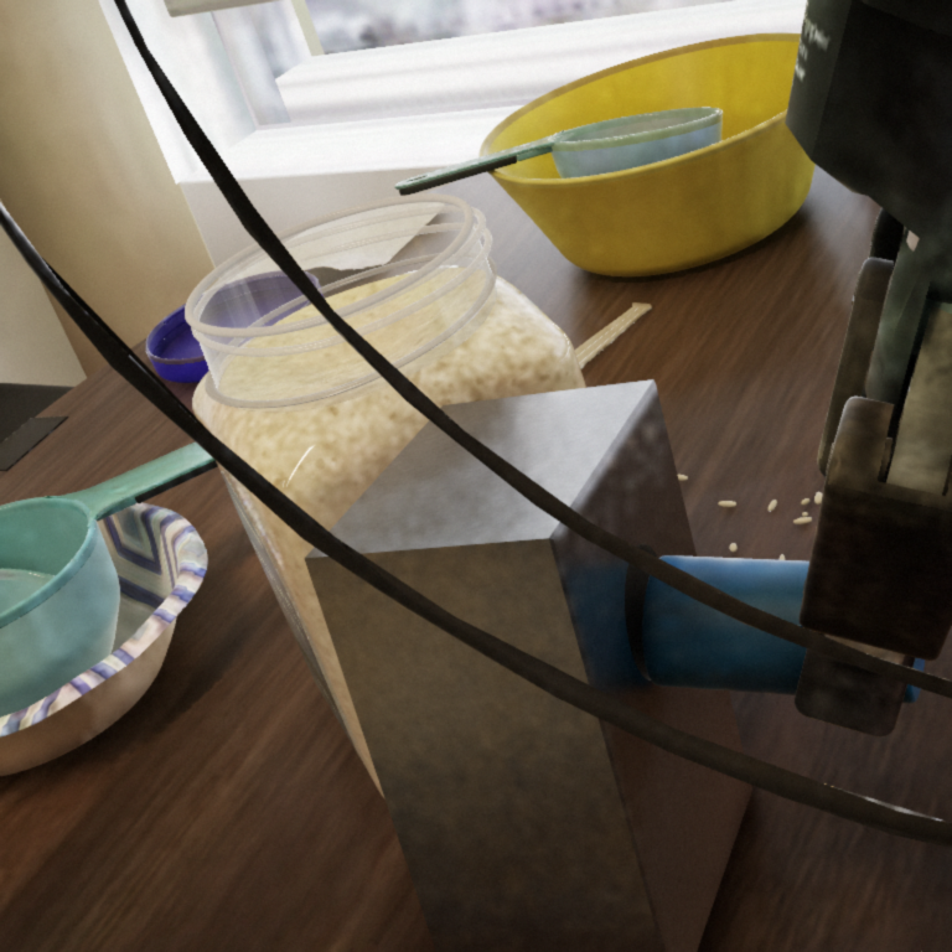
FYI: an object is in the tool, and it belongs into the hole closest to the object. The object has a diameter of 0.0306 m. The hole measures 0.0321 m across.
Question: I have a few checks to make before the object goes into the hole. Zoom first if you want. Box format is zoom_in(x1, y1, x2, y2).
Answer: zoom_in(530, 480, 840, 790)
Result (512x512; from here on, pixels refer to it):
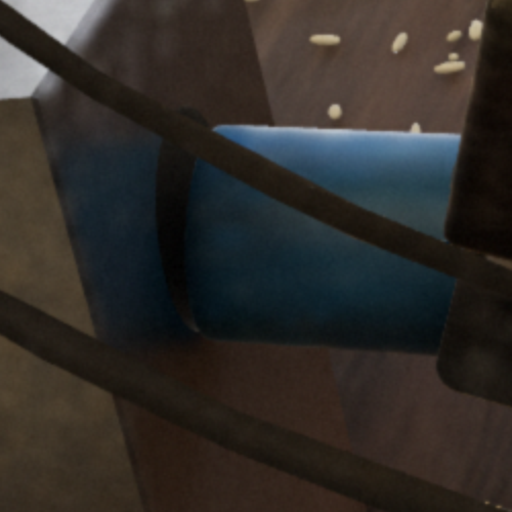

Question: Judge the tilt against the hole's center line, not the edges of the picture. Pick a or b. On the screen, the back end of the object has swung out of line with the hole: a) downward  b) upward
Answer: a

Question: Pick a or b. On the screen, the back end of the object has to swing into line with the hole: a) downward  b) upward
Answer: b

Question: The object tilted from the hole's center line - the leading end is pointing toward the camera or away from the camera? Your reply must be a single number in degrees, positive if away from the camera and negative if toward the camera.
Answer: -3.6

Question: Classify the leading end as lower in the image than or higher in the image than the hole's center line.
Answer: Lower

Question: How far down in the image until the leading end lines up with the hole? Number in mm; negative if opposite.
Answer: -2.1

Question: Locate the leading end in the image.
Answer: [212, 232]

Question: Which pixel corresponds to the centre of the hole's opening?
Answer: [194, 218]

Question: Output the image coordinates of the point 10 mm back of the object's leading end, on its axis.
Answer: [281, 236]

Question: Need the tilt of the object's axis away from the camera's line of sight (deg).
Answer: 74.8

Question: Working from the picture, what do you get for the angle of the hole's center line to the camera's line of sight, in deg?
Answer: 70.8

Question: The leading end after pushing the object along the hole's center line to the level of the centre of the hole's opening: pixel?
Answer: [196, 233]

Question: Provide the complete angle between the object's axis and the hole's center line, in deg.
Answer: 7.4
